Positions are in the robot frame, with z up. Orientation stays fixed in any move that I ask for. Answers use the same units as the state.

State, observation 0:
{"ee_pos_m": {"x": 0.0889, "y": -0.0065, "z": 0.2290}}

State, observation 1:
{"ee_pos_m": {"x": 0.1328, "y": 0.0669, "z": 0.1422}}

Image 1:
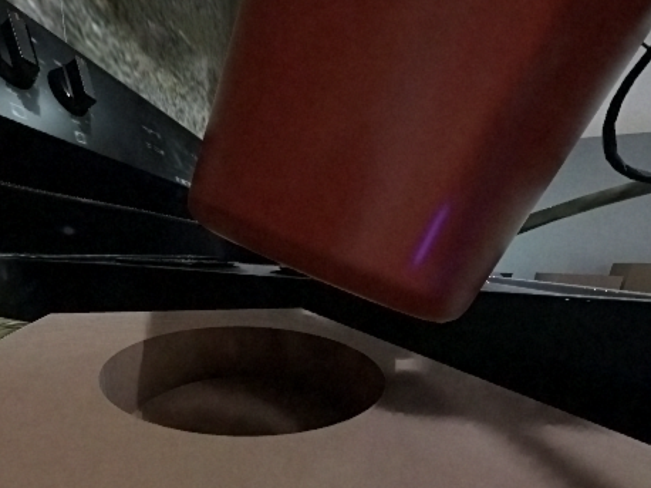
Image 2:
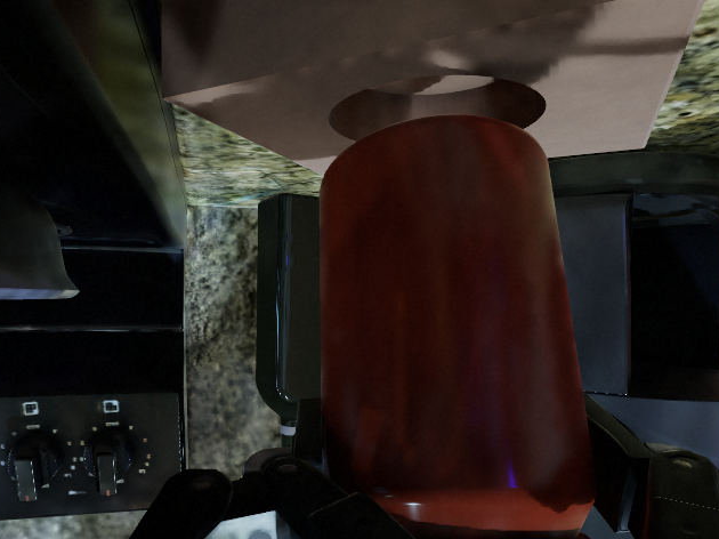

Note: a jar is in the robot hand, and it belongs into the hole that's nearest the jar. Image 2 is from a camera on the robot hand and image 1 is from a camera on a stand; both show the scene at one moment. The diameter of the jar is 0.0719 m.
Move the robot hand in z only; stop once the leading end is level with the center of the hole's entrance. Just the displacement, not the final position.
{"x": 0.0000, "y": 0.0000, "z": -0.0256}

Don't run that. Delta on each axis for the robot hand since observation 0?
{"x": 0.0439, "y": 0.0734, "z": -0.0868}

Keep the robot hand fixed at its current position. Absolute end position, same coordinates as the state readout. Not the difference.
{"x": 0.1328, "y": 0.0669, "z": 0.1422}
